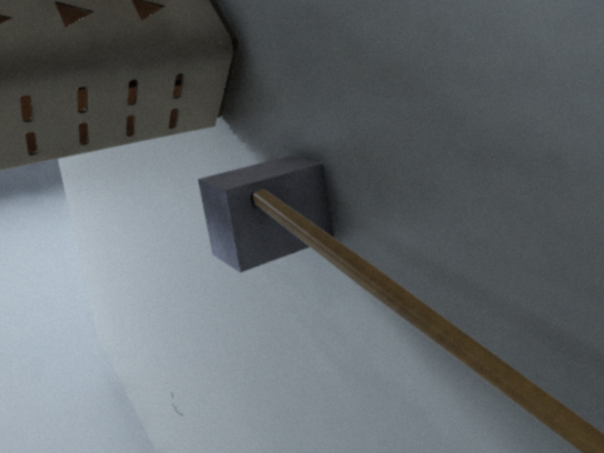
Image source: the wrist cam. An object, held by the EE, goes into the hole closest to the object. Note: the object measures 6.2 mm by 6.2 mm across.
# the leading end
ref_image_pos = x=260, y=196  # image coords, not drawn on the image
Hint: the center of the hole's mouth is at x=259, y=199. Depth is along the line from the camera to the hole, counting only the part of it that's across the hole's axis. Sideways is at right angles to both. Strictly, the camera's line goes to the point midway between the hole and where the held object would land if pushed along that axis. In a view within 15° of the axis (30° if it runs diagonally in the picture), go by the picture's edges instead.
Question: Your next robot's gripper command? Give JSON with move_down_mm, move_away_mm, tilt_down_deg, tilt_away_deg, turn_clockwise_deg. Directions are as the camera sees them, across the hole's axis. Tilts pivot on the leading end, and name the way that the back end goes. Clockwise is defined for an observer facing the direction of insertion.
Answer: {"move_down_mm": 1.2, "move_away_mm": 6.3, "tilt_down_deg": -7, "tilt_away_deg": 2, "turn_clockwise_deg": 8}
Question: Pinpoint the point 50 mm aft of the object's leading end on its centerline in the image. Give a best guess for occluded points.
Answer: x=308, y=232
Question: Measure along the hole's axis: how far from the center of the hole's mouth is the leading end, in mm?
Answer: 12.5 mm
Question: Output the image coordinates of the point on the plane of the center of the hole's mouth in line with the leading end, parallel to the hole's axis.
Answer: x=248, y=192
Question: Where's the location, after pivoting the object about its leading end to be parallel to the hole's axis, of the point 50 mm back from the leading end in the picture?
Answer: x=319, y=219
